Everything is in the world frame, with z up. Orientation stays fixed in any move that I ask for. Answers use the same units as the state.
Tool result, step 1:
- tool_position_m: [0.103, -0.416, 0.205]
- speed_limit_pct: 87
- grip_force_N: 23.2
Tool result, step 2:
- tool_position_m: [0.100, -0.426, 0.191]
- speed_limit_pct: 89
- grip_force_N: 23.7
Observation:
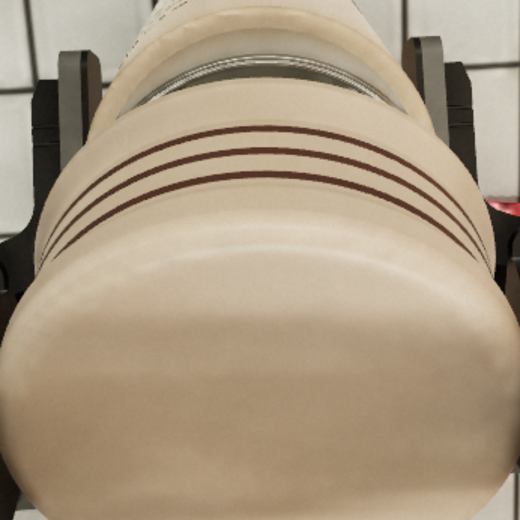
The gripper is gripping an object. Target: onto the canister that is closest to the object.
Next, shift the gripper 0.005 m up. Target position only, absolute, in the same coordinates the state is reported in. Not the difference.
[0.100, -0.426, 0.196]
